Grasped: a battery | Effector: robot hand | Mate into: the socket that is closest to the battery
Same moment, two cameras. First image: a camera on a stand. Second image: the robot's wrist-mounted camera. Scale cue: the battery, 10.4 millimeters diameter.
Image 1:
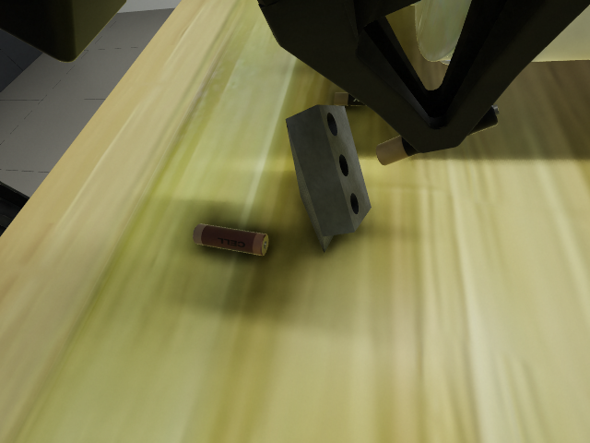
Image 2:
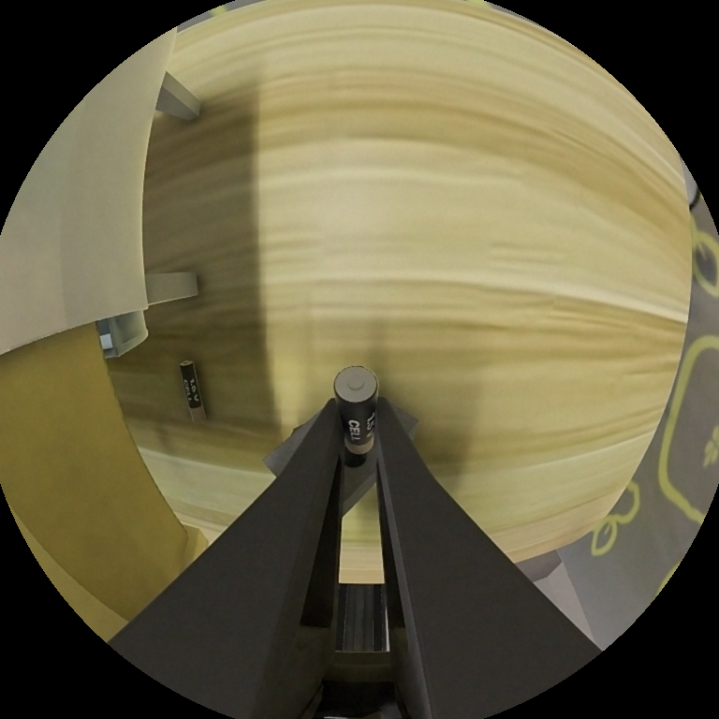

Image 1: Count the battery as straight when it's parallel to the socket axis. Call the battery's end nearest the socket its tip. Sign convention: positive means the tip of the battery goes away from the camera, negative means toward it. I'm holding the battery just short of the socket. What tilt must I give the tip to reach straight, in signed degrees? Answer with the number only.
-9

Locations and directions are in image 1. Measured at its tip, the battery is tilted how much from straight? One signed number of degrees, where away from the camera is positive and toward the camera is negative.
+9°

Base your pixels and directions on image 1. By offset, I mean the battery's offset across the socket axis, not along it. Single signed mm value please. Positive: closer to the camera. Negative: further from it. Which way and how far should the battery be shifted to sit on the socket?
-5

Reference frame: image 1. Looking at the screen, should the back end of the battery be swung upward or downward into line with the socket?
downward

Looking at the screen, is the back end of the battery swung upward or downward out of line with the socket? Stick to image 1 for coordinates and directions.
upward
